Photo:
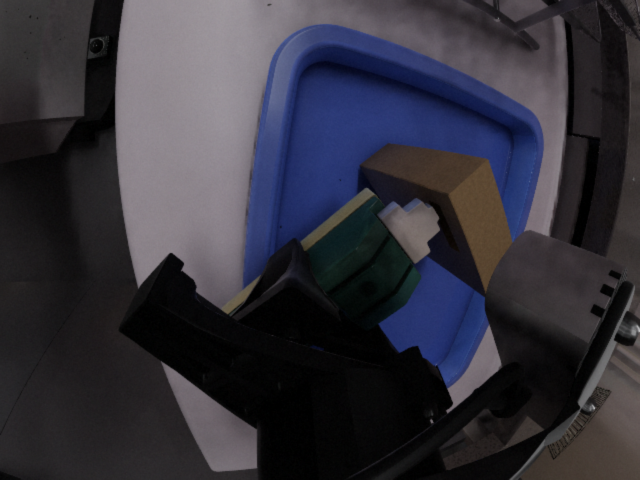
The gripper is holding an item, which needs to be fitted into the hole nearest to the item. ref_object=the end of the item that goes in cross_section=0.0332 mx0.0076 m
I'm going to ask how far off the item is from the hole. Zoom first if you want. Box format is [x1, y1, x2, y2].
[300, 80, 550, 330]
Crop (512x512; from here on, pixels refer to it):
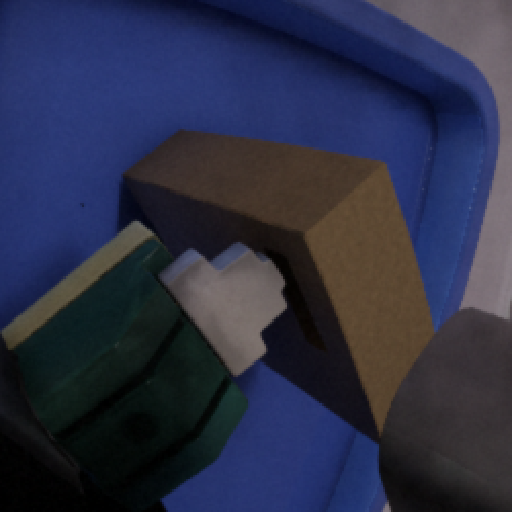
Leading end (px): (272, 266)
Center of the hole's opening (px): (297, 302)
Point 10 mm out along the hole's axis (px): (270, 326)
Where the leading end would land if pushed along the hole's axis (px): (280, 259)
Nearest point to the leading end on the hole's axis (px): (290, 308)
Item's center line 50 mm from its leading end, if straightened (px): (115, 398)
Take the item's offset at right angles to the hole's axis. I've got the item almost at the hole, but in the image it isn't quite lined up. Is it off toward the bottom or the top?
top
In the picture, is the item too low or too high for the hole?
It's too high in the picture.
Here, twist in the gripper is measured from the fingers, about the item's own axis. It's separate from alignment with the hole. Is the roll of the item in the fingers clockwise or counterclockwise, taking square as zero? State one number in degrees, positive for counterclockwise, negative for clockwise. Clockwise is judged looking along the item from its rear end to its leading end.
6.3
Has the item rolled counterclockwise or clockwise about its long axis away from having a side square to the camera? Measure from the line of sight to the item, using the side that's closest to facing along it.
Clockwise
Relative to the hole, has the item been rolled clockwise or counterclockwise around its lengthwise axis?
Counterclockwise
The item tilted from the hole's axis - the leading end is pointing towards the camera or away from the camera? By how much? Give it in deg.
Towards, 9.6 degrees
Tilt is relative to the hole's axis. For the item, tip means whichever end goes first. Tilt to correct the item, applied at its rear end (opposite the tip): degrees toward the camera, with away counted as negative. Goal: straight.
9.6°
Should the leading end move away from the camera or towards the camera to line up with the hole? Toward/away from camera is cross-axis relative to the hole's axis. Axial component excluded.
Away
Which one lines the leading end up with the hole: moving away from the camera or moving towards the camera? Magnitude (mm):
Away, 10.3 mm
